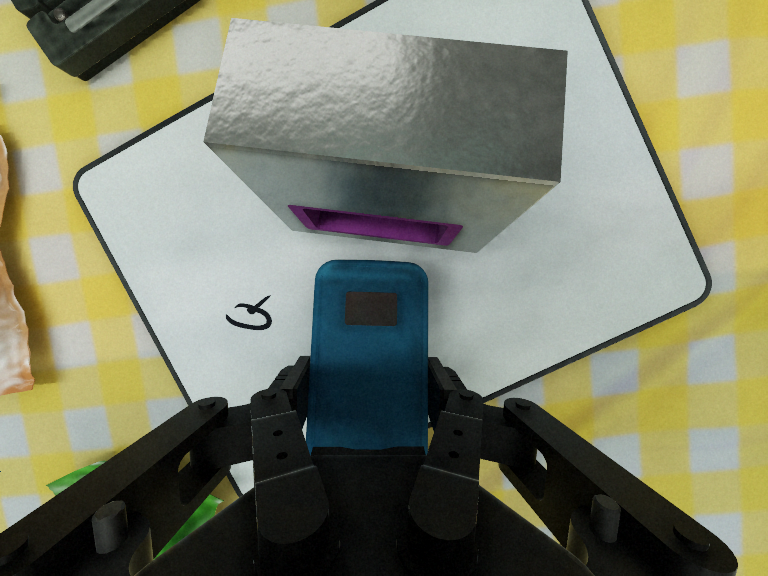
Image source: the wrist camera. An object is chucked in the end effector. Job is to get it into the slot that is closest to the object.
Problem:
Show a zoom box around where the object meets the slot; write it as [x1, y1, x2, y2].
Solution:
[220, 190, 540, 510]
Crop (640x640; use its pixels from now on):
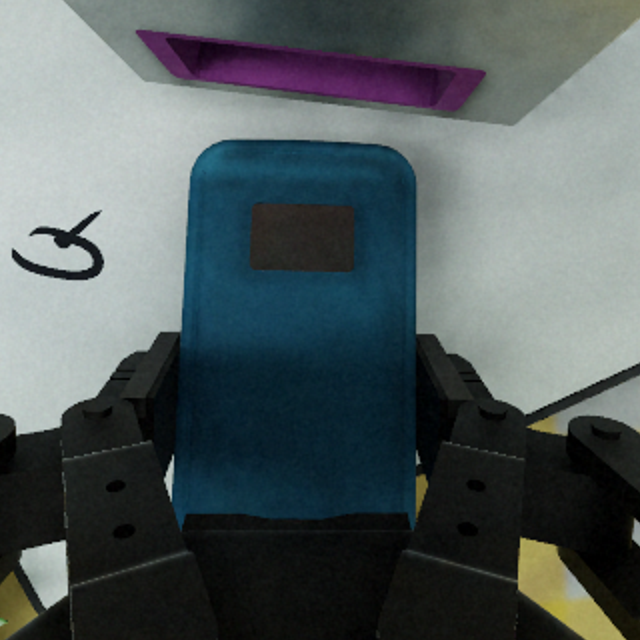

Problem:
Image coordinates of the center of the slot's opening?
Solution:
(311, 74)

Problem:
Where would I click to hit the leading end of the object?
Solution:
(305, 148)

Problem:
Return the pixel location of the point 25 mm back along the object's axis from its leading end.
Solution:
(302, 244)

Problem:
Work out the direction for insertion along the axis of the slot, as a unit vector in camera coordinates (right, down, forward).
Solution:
[0.13, -0.98, 0.13]

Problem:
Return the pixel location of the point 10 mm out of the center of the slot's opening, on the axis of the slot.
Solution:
(305, 121)

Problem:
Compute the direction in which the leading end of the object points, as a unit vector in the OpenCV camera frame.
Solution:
[0.02, -0.99, 0.14]

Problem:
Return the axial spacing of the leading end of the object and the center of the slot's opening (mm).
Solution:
9

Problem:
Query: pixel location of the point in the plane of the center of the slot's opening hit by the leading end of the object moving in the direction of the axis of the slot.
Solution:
(309, 115)

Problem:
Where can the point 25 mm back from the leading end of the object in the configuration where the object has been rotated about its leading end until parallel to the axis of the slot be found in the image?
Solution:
(291, 244)

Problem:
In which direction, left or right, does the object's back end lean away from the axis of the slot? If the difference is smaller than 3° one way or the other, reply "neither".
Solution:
right

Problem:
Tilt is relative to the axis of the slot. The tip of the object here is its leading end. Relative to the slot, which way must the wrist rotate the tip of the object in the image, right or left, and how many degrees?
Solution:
Right, 6 degrees

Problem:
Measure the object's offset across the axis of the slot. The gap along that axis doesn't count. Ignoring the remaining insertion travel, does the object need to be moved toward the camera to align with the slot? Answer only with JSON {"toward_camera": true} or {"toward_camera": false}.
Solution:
{"toward_camera": true}

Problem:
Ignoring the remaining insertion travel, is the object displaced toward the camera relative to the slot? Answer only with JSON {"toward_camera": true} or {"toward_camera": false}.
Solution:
{"toward_camera": false}

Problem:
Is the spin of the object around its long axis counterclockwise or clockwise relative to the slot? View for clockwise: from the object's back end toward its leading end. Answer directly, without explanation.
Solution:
clockwise

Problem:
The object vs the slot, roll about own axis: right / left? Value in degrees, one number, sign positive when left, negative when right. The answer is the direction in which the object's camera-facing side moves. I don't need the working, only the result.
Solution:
-4
